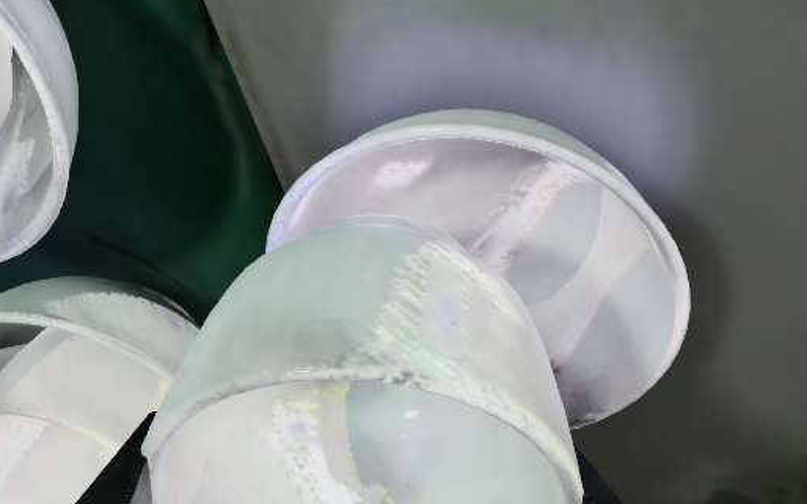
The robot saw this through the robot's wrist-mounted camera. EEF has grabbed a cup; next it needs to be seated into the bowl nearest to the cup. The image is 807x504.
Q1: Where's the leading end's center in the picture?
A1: [382, 291]

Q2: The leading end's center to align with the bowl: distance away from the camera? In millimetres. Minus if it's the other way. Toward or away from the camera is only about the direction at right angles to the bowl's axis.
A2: +3.3

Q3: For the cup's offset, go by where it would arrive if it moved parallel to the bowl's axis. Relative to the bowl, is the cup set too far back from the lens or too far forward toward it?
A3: Too far forward toward the lens, 3.3 mm.

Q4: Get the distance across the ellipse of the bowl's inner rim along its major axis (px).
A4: 405

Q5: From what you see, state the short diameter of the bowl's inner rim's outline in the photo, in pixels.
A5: 286

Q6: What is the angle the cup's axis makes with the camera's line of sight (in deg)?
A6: 45

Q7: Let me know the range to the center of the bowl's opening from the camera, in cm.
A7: 18.8 cm

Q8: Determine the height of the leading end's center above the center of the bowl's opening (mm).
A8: 5.7

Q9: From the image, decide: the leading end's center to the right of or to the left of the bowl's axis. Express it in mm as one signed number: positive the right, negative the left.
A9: -17.8

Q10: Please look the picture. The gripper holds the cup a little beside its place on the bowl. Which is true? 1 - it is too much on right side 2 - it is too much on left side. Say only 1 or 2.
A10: 2

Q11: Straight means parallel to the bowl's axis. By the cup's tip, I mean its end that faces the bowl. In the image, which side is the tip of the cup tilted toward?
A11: Left

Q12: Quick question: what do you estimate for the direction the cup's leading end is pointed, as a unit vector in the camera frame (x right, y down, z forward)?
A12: [0.05, -0.62, 0.78]

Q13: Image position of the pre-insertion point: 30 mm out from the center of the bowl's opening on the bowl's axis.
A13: [445, 420]

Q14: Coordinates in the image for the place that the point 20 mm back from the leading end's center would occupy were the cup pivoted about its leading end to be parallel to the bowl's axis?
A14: [359, 366]

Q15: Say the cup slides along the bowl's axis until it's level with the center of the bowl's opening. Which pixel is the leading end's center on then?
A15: [388, 272]

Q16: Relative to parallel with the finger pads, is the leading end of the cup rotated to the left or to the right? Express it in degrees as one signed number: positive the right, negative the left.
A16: +4
